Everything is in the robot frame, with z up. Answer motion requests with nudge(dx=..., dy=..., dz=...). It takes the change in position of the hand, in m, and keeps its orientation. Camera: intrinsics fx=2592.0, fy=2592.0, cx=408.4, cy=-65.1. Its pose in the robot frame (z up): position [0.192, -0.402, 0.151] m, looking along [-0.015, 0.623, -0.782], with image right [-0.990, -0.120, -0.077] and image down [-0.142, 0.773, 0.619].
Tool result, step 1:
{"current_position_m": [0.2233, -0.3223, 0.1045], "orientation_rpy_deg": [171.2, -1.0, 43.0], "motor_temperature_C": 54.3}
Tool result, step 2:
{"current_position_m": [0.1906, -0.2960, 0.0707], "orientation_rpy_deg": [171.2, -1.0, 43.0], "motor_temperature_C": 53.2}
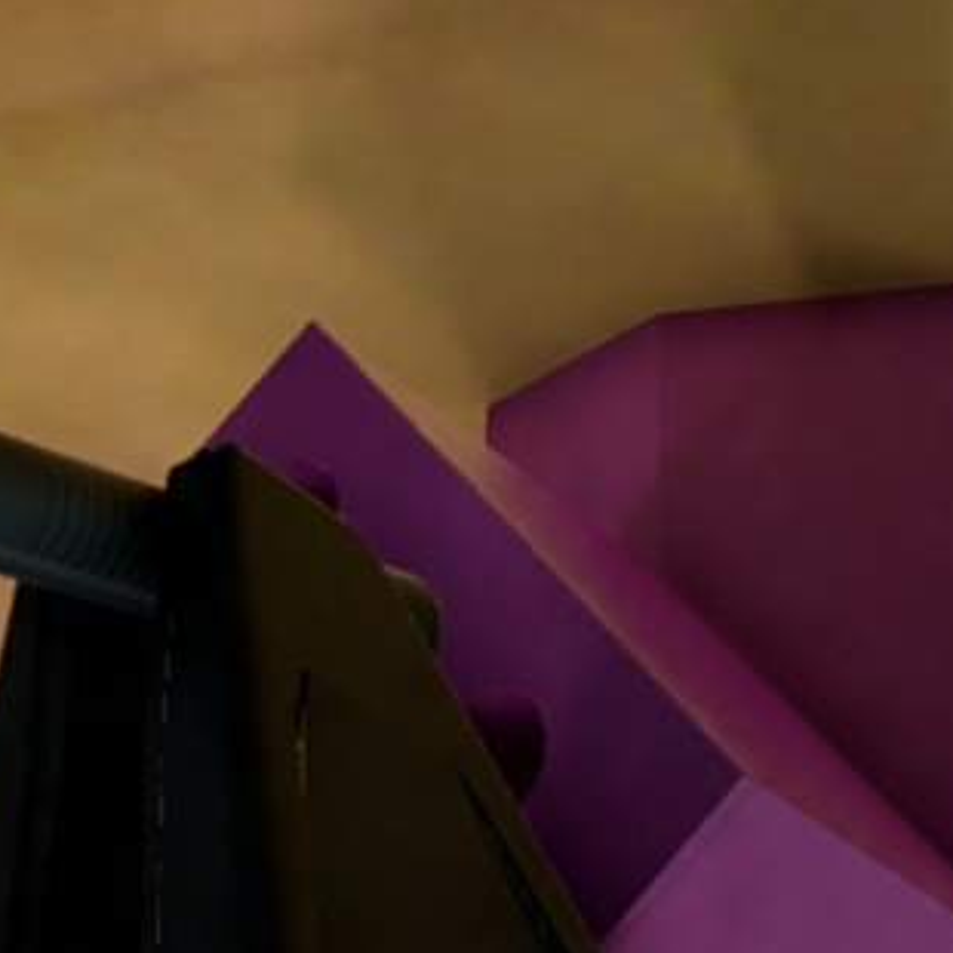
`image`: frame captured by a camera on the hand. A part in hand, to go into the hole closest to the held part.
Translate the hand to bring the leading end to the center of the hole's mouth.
nudge(dx=-0.0057, dy=0.0095, dz=0.0001)
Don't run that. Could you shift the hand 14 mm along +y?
nudge(dx=0.0000, dy=0.0140, dz=0.0000)
